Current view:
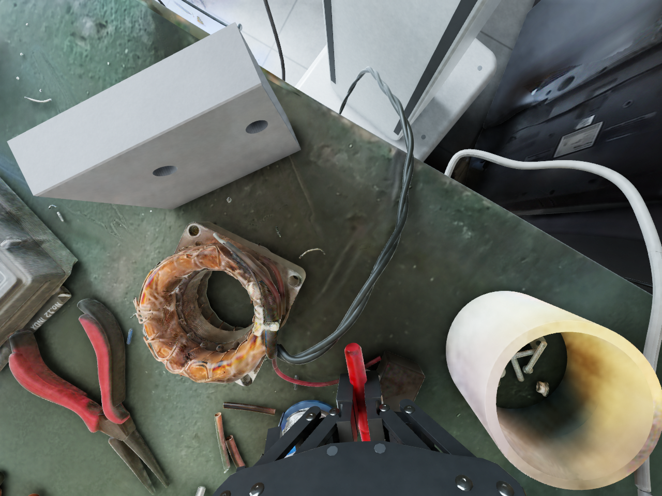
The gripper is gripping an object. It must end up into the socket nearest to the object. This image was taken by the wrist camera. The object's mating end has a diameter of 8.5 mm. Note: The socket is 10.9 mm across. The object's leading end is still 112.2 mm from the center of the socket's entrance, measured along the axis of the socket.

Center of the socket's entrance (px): (257, 127)
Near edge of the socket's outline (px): (254, 121)
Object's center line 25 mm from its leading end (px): (360, 389)
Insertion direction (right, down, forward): [-0.39, -0.92, -0.05]
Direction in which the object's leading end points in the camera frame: [-0.19, -0.95, -0.24]
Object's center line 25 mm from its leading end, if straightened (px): (372, 393)
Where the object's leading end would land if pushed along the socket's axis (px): (256, 127)

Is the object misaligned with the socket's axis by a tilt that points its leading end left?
No

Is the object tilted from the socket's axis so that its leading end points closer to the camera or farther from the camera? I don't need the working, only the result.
Closer

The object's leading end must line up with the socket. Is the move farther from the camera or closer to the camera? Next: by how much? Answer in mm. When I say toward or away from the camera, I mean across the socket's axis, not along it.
0.1 mm farther
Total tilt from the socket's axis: 16°
